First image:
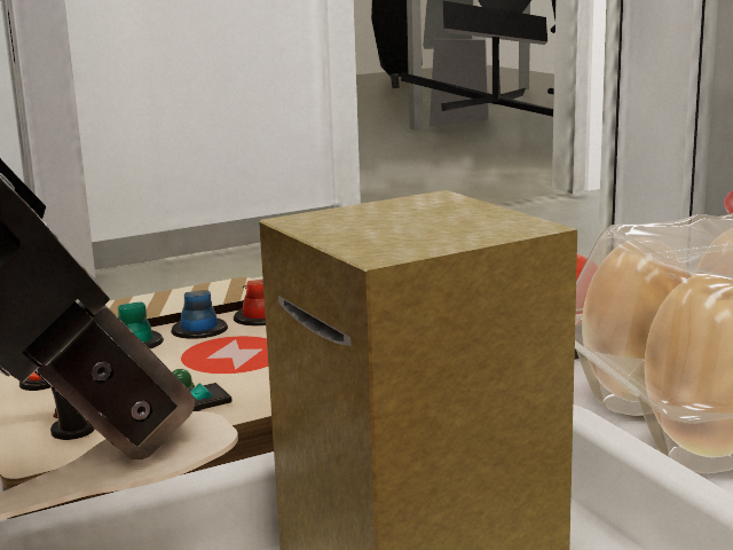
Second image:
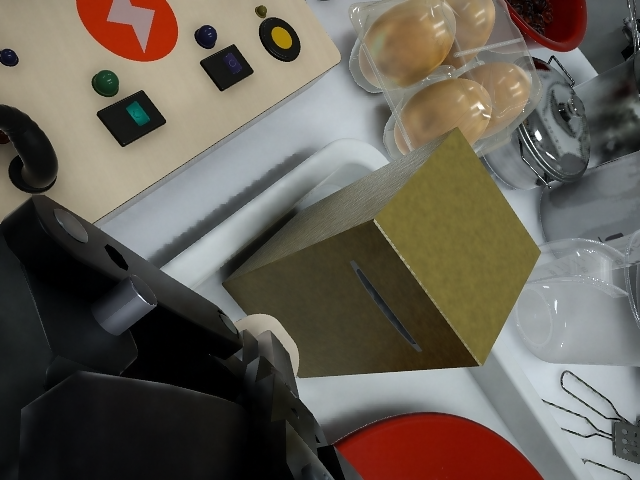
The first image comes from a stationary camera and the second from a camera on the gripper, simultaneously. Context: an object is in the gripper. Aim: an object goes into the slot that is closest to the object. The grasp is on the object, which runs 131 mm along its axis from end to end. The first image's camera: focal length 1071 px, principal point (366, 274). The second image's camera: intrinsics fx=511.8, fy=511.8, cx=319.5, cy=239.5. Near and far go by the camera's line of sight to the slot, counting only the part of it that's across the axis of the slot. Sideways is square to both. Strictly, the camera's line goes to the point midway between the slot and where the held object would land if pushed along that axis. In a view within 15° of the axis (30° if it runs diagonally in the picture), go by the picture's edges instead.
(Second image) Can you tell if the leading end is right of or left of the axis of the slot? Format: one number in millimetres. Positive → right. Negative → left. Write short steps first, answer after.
Leading end at (285, 331), slot at (384, 307)
Gap along the axis ≈ 19.3 mm
Pushed straight in, it lands at (317, 295)
Its miss has a component of 59.1 px left
Scale that way ≈ 2.92 px/mm
Offset = 59.1 / 2.92 = 20.2 mm
Final answer: -20.2

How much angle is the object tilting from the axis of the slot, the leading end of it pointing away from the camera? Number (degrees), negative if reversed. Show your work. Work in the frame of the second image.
If it were straight, the object would be seen about 64° from end-on
It's seen about 68° from end-on
Its back end leans 68 - 64 = 4° away from the camera, so its leading end points towards the camera
Final answer: -4

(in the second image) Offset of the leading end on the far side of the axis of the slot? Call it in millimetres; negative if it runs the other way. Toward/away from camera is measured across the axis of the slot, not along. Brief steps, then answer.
The second image: leading end at (285, 331), slot at (384, 307)
The first image: leading end at (230, 425), slot at (312, 323)
Let g be the gap along the axis, d the offset away from the second image's camera, and s the offset to the right in the second image
s ≈ -20.3 mm
In the second image it looks 26.8 mm out along the axis: 0.82 g + 0.58 d + 0.04 s = 26.8
In the first image it looks 21.0 mm across the axis (down is positive): 1.0 d - 0.02 s = 21.0
Solving: g = 19.1 mm, d = 20.6 mm
Final answer: 20.6

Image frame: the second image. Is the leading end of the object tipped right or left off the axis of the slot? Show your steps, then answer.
Leading end at (285, 331)
10 mm back along its center line: (265, 351)
If it were straight, that would be at (267, 352)
The difference has a component of 2.1 px left
At about 3.03 px/mm, that's 2.1 / 3.03 = 0.7 mm
Its back end leans asin(0.7 / 10) = 4° that way, so its leading end points right
Final answer: right

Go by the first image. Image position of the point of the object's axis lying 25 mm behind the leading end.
(135, 457)

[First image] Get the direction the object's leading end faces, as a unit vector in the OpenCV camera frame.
[0.88, -0.25, 0.41]

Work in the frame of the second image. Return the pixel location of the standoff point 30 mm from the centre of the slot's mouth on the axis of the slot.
(334, 374)

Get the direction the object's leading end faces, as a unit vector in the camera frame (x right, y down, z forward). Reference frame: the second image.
[0.63, -0.57, 0.53]

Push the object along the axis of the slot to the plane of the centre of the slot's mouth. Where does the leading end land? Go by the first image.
(298, 408)

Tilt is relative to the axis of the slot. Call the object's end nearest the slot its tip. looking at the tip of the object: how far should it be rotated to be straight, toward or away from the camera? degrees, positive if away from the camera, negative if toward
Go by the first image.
+4°

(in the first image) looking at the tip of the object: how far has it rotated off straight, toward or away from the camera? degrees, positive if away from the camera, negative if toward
-4°

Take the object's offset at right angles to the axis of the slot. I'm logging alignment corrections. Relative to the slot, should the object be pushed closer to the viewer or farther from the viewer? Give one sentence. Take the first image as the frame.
It should be pushed closer to the viewer.

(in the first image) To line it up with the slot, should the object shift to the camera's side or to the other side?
the camera's side
